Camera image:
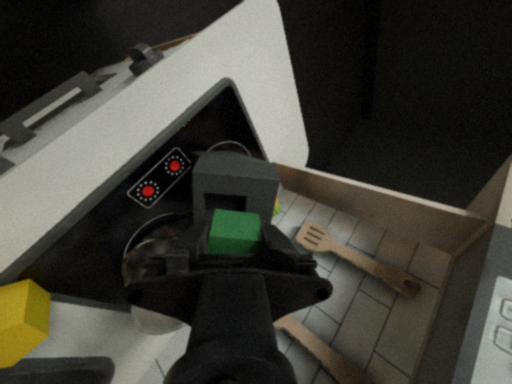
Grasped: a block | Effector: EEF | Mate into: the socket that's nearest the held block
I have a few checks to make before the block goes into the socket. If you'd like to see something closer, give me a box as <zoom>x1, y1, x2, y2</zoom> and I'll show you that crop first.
<zoom>180, 180, 290, 290</zoom>
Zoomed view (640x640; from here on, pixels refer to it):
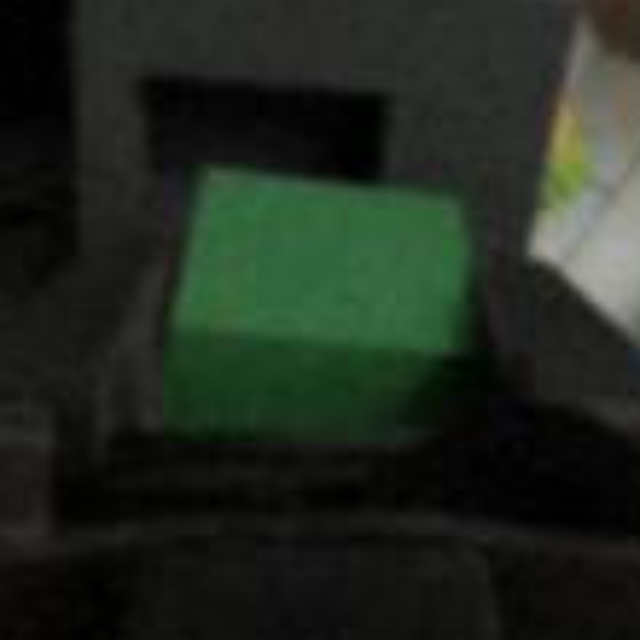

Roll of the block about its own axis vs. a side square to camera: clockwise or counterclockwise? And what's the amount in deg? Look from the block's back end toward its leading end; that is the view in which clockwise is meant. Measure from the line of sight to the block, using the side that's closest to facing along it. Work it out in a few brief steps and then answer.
Across its leading end, its midline runs from [194, 243] to [442, 271]
Square to the camera, that would run from [193, 256] to [444, 259]
So it's rolled about 7° clockwise
So: Clockwise, 7°

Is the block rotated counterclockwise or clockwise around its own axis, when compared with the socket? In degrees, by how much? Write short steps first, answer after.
Across its leading end, its midline runs from [194, 243] to [442, 271]
Matched to the socket, that would run from [193, 249] to [443, 265]
So it's rolled about 3° clockwise
So: Clockwise, 3°

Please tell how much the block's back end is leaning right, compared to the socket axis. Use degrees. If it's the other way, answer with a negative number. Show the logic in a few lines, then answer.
Leading end at [320, 257]
30 mm back along its center line: [316, 390]
If it were straight, that would be at [314, 407]
The difference has a component of 0.7 px right
At about 7.93 px/mm, that's 0.7 / 7.93 = 0.1 mm
Its back end leans asin(0.1 / 30) = 0° that way
So: 0

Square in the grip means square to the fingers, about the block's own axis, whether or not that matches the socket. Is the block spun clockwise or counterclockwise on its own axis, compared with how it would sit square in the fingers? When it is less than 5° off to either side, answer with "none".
Clockwise

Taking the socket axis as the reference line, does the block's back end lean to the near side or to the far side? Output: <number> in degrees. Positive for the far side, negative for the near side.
-5
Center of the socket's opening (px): [258, 163]
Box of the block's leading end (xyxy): [185, 165, 459, 341]
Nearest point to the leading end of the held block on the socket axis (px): [246, 258]
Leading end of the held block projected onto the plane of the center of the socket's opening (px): [324, 162]
